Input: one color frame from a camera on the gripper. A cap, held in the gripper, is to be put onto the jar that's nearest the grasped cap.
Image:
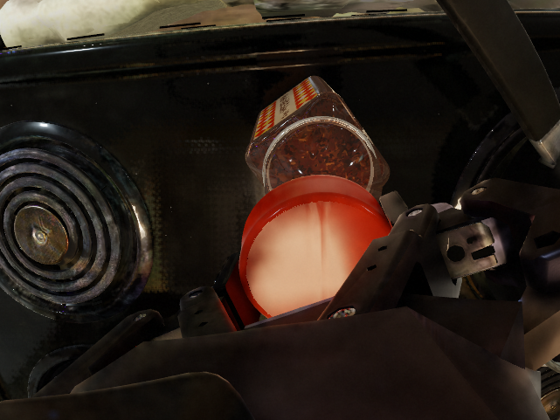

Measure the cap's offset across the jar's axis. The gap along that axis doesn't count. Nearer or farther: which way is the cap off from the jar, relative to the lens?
Farther
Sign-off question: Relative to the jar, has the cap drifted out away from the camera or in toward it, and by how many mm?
Out away from the camera, 13.3 mm
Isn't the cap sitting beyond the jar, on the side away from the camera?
Yes
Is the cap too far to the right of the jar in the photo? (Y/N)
N
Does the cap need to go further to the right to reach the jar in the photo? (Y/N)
Y
